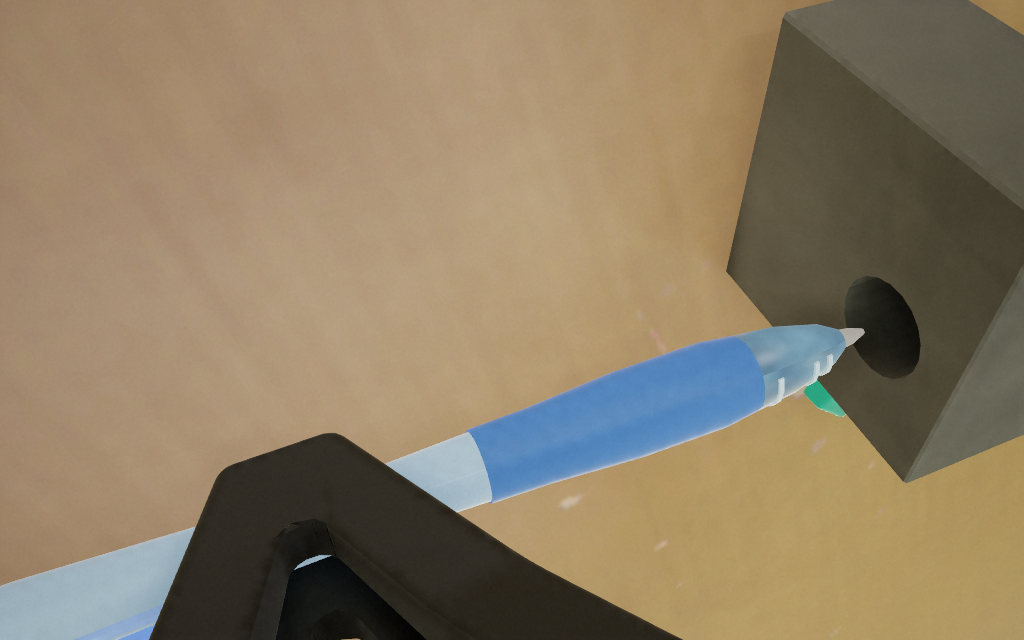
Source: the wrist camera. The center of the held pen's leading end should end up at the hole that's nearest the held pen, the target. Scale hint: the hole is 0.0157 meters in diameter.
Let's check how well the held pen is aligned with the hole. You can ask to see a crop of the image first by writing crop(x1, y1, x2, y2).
crop(454, 70, 1024, 640)
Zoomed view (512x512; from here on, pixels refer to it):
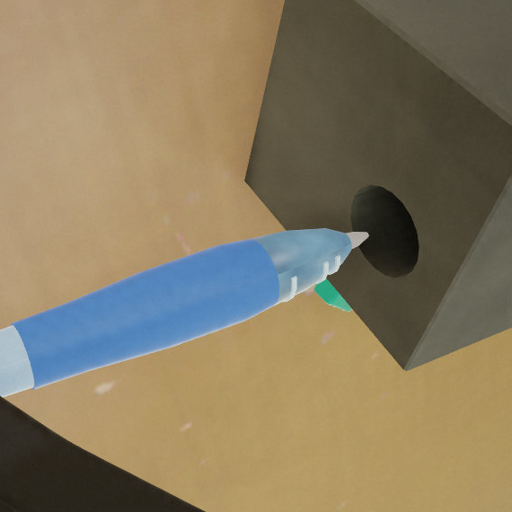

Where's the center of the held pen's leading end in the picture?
(367, 234)

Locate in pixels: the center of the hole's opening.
(383, 231)

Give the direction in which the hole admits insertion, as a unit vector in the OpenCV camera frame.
[0.92, -0.29, 0.26]

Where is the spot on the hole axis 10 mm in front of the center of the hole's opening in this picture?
(332, 250)

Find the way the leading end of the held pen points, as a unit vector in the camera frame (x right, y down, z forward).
[0.92, -0.29, 0.25]

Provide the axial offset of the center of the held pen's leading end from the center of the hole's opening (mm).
8.5

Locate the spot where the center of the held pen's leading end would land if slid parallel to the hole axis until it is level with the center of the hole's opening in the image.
(412, 218)

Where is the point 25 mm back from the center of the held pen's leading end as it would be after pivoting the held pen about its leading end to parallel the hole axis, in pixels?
(224, 285)

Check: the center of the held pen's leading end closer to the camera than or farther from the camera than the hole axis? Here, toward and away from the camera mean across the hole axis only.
closer

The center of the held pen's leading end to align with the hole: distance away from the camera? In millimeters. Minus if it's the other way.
8.0

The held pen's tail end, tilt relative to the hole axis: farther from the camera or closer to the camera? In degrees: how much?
0.6 degrees farther

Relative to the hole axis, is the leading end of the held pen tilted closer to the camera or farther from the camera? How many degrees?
0.6 degrees closer
